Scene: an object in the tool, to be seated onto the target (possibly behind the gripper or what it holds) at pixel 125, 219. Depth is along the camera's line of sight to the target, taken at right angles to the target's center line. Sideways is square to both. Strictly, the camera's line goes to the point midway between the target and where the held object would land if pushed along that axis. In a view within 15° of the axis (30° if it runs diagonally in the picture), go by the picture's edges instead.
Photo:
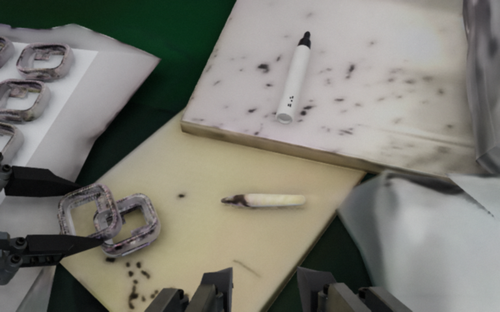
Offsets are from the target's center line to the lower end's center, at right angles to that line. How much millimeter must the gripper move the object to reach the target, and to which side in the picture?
20.7 mm to the right
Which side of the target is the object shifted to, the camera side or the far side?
The far side, 16.5 mm.
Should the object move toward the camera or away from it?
toward
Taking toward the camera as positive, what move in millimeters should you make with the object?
16.5 mm
